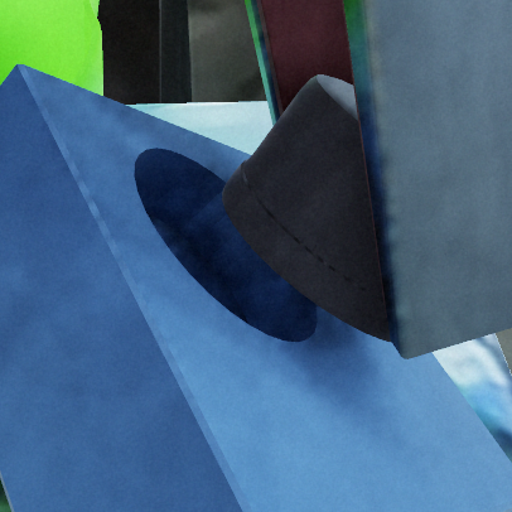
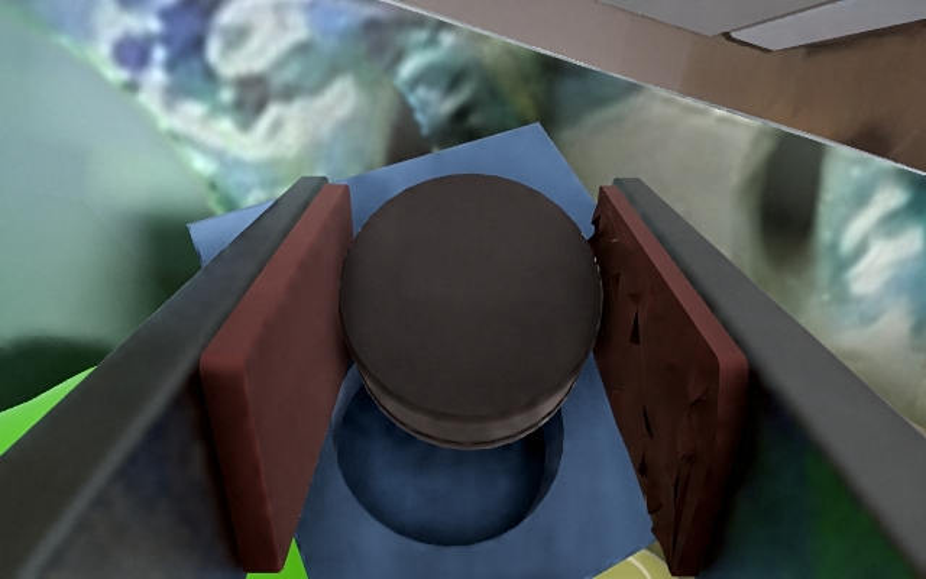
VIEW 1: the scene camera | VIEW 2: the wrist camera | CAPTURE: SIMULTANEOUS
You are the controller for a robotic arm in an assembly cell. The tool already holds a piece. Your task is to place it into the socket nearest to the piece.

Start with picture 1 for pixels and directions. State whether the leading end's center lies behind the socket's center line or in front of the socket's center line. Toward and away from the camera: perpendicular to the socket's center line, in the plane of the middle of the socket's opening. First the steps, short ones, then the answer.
Picture 1: leading end at (321, 257), socket at (228, 239)
Picture 2: leading end at (469, 335), socket at (450, 421)
Let g be the gap along the axis, d the offset away from picture 1's camera, and s the offset downward in picture 1
s ≈ 10.2 mm
In picture 1 it looks 7.6 mm out along the axis: 0.93 g + 0.36 d - 0.02 s = 7.6
In picture 2 it looks -1.2 mm across the axis (right is positive): -0.93 d + 0.37 s = -1.2
Solving: g = 6.3 mm, d = 5.3 mm
Final answer: behind
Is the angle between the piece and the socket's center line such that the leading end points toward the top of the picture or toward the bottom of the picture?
down
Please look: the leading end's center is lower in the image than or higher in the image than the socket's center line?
lower
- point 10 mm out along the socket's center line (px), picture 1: (281, 191)
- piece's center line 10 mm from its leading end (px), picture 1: (368, 202)
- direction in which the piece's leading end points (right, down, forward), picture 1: [-0.49, 0.75, 0.45]
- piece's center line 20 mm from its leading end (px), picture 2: (470, 283)
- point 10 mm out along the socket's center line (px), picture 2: (457, 398)
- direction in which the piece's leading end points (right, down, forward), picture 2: [0.00, 0.38, 0.93]
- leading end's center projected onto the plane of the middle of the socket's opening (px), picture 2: (464, 352)
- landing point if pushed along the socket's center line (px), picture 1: (287, 284)
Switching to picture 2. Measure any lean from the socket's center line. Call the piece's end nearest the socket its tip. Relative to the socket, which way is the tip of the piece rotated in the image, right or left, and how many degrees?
Right, 4 degrees
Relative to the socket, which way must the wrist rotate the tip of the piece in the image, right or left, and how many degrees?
Left, 4 degrees
